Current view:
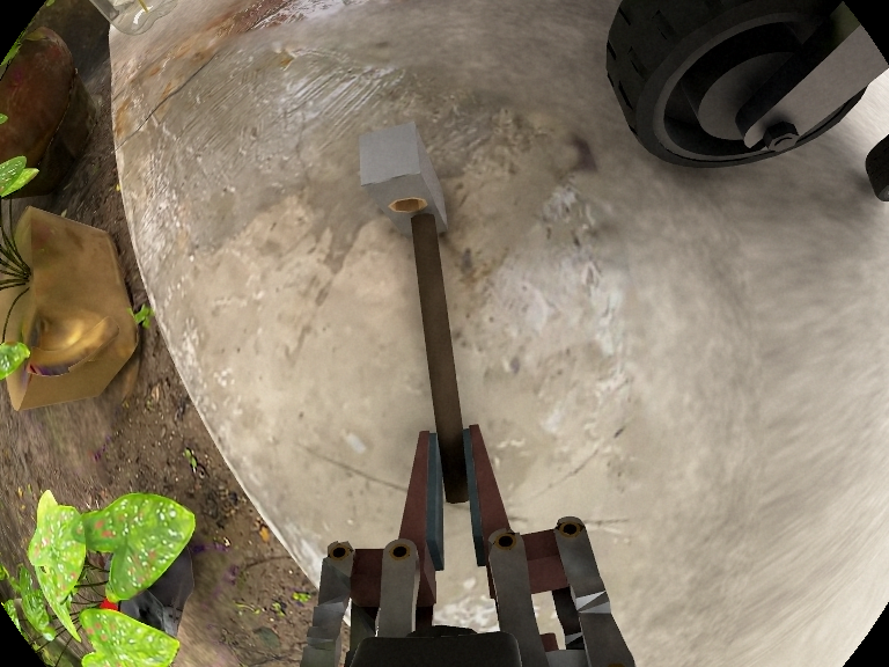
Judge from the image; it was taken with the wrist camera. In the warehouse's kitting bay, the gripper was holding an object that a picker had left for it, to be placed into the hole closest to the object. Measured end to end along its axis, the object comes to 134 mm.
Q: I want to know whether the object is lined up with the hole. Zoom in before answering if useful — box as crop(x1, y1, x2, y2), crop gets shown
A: crop(350, 170, 470, 290)
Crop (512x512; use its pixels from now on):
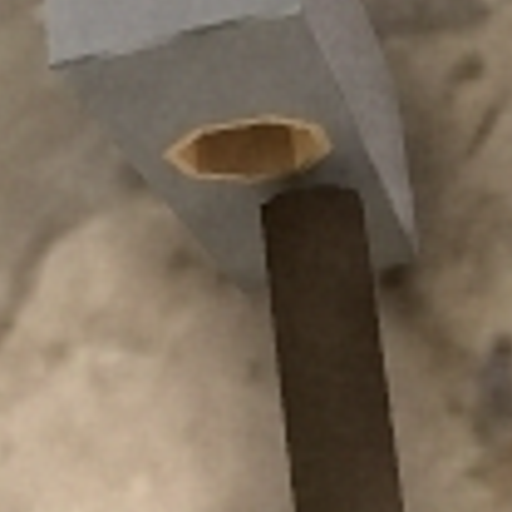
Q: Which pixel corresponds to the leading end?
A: (311, 203)
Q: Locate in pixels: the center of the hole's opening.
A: (248, 151)
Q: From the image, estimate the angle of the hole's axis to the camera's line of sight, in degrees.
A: 64.0°
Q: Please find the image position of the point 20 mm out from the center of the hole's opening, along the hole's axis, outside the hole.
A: (267, 323)
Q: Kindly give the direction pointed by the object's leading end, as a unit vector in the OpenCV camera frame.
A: [-0.13, -0.99, 0.09]
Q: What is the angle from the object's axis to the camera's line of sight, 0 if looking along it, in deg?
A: 66.1°
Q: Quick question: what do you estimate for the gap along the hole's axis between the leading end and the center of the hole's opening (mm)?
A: 3.1 mm
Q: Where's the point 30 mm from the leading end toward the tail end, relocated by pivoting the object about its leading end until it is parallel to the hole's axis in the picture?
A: (342, 459)
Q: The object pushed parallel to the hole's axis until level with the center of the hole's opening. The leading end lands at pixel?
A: (308, 179)
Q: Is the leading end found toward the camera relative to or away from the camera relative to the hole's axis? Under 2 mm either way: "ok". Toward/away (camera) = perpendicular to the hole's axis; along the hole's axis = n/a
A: Away
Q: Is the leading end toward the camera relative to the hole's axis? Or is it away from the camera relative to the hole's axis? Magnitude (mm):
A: Away, 9.1 mm
